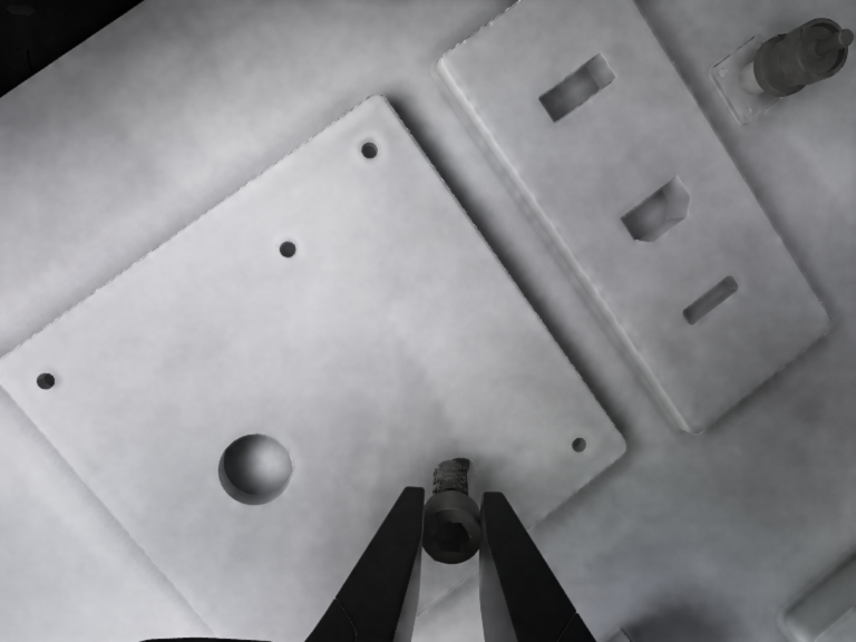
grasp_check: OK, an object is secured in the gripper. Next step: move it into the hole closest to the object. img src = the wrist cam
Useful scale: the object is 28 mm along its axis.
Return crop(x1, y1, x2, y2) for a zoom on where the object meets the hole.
crop(380, 440, 510, 570)
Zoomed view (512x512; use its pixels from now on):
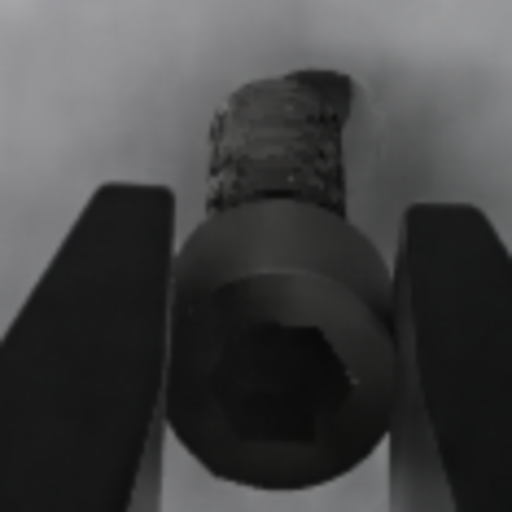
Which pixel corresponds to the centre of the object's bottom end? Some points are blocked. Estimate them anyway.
(274, 134)
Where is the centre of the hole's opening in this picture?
(313, 139)
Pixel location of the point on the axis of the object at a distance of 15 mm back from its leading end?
(277, 255)
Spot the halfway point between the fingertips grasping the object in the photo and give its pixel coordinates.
(258, 263)
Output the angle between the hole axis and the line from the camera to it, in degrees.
21
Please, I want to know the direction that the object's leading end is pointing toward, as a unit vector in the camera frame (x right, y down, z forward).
[0.02, -0.23, 0.97]
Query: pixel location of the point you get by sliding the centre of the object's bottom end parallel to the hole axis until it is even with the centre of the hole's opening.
(264, 116)
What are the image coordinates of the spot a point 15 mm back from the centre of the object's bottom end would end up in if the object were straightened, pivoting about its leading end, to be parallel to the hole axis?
(322, 215)
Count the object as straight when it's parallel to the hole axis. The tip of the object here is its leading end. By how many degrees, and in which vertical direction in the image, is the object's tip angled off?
9° up
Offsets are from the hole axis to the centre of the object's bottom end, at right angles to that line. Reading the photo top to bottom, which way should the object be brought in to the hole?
Toward the bottom
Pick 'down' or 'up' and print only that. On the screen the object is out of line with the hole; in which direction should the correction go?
down
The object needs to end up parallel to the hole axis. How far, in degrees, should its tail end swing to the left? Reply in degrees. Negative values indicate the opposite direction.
-10
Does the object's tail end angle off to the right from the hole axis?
no
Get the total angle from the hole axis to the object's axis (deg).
13
